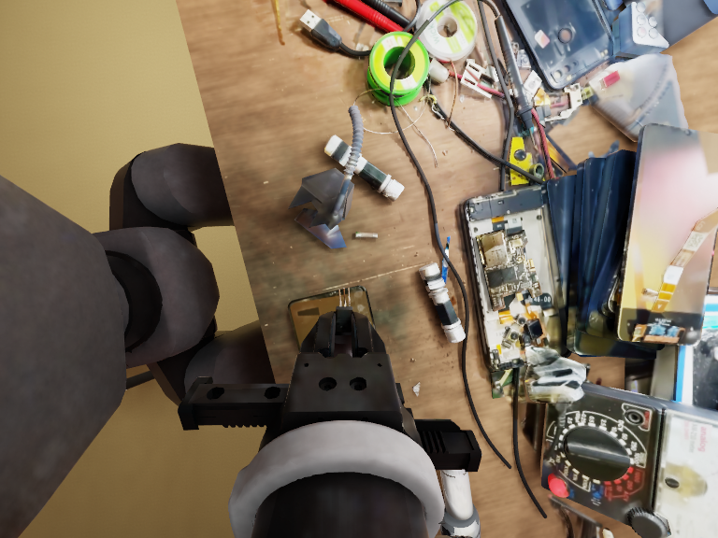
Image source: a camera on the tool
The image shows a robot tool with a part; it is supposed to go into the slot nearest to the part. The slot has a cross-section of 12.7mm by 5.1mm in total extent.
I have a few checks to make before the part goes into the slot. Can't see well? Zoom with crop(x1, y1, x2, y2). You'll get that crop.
crop(270, 260, 370, 360)
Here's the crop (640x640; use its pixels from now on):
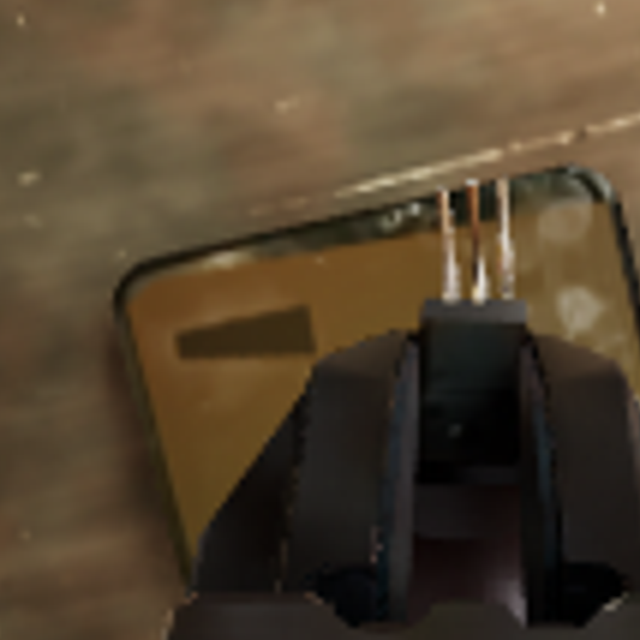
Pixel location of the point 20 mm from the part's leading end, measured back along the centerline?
(468, 284)
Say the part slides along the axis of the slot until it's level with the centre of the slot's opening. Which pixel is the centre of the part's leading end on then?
(462, 461)
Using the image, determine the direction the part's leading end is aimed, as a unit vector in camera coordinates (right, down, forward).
[-0.05, 0.93, 0.35]
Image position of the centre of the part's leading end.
(462, 452)
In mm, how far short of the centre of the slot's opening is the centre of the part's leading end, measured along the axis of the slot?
1.2 mm
